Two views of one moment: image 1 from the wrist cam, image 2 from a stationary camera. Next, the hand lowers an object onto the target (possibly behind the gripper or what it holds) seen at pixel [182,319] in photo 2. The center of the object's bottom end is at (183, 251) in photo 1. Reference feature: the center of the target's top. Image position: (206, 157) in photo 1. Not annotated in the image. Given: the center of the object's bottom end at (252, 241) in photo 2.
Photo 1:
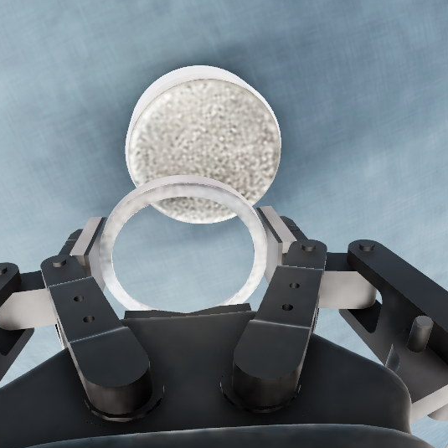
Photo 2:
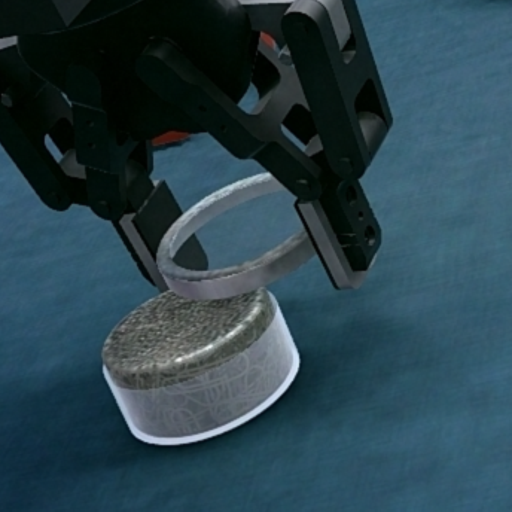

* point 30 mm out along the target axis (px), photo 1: (219, 196)
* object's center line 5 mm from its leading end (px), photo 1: (183, 258)
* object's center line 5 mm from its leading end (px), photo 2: (247, 229)
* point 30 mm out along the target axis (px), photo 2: (146, 239)
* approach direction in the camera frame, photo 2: [0.32, 0.86, 0.39]
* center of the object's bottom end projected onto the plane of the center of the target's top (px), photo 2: (260, 258)
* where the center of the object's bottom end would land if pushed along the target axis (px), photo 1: (182, 242)
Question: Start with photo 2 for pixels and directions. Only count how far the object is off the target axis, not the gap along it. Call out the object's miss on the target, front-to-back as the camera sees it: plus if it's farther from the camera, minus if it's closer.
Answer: +20.3 mm
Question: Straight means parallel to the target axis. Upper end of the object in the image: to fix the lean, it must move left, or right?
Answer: right
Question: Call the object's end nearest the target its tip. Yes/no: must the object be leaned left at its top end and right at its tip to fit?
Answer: no
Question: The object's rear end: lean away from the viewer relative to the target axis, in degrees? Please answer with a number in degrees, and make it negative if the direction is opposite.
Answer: -4
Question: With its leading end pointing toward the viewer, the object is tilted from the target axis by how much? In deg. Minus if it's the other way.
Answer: -4
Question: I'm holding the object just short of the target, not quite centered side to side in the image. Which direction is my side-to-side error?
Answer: Rightward.
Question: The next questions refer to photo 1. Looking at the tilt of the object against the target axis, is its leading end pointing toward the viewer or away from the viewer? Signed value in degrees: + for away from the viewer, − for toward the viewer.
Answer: 5
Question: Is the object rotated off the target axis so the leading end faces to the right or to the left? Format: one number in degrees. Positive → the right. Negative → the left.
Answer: 0
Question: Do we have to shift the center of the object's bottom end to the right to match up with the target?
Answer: yes
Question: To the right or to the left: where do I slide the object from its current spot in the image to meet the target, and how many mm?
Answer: To the right, 14.5 mm
